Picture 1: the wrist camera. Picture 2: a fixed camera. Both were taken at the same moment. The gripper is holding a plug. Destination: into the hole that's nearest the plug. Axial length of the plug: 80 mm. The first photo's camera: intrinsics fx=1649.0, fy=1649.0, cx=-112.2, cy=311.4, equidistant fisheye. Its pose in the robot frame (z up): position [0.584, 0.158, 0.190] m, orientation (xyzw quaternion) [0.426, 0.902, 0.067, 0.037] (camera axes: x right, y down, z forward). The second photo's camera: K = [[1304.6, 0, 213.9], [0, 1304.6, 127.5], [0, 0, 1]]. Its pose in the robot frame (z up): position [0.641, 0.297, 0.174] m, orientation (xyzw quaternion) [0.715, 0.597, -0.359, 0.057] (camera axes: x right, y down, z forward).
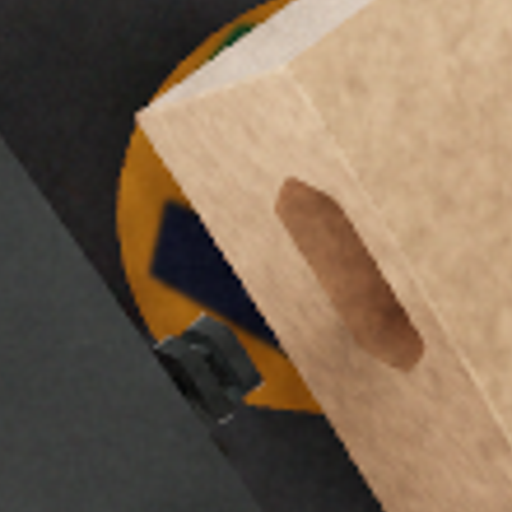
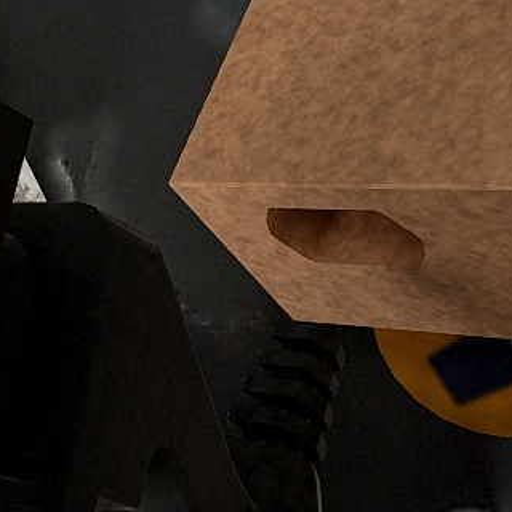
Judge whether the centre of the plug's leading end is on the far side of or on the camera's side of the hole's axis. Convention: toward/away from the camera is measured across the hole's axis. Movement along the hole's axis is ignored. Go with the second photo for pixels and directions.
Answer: far side
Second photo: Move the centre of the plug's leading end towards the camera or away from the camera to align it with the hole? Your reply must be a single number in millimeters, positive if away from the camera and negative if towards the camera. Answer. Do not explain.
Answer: -2.6
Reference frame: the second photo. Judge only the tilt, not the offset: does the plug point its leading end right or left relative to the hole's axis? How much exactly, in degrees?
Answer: 0°
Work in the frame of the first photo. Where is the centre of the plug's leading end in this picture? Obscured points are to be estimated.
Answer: (228, 352)
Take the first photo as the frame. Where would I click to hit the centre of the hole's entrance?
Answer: (348, 276)
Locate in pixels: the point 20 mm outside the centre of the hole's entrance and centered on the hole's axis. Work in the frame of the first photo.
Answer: (214, 385)
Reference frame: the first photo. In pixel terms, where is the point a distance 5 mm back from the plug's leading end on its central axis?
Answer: (194, 380)
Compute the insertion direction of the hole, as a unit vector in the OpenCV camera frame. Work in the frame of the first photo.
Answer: [0.79, -0.58, 0.19]
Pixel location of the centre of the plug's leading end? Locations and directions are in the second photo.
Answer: (310, 339)
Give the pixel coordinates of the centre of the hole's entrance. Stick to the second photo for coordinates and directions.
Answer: (343, 237)
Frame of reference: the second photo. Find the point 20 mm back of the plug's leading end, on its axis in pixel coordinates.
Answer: (263, 469)
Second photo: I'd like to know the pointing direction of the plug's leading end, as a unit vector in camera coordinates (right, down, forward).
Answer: [0.35, -0.80, 0.49]
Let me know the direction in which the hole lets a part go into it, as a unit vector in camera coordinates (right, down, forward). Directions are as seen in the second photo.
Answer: [0.36, -0.80, 0.48]
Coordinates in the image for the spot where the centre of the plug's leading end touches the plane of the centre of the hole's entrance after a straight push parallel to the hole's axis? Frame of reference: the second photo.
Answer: (344, 246)
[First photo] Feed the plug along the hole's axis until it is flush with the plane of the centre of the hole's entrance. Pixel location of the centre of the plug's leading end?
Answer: (333, 268)
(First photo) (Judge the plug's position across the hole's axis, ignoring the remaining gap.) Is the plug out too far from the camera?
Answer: Yes
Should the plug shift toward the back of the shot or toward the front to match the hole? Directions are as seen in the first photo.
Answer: Toward the front
